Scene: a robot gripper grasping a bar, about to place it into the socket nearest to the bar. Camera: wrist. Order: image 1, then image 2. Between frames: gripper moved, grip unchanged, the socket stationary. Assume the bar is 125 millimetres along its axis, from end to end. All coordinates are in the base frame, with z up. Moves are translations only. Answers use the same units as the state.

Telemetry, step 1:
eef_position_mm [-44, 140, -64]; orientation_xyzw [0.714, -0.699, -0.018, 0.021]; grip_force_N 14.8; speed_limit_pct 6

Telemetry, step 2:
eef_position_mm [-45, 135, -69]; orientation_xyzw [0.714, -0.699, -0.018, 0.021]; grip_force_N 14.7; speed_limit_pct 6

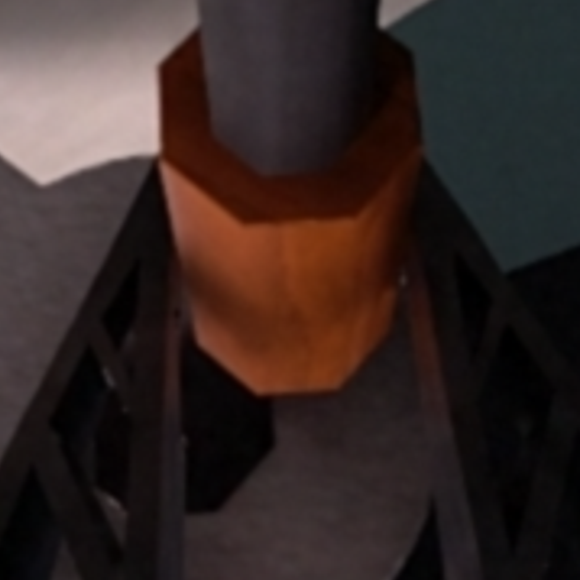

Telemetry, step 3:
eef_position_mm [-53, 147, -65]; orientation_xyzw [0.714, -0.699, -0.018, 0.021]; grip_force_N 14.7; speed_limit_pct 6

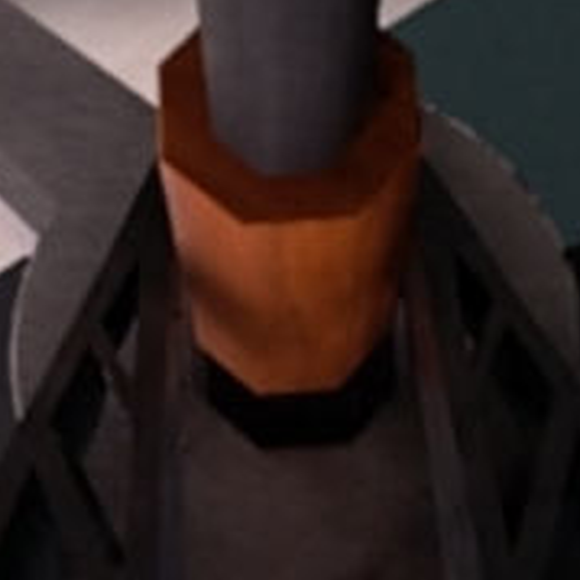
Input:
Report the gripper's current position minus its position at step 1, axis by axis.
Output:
[-9, 7, -1]

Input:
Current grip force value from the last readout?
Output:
14.7 N
